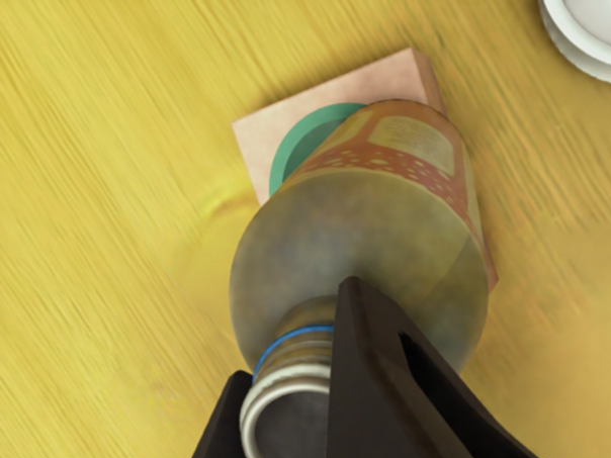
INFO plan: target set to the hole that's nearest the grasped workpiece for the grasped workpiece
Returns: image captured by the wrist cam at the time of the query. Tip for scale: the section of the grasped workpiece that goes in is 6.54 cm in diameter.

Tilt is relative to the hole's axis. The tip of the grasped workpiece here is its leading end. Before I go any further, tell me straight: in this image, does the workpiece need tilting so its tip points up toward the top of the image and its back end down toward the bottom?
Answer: No
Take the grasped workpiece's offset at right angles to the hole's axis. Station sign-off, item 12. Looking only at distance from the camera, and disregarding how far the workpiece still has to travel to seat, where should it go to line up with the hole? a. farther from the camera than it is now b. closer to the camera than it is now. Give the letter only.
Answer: a
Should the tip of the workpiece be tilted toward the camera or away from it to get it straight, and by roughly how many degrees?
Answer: Toward the camera, 9°
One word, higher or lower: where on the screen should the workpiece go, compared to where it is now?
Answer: lower
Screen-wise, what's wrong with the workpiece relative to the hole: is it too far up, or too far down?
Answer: It's too far up on the screen.
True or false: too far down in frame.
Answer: False
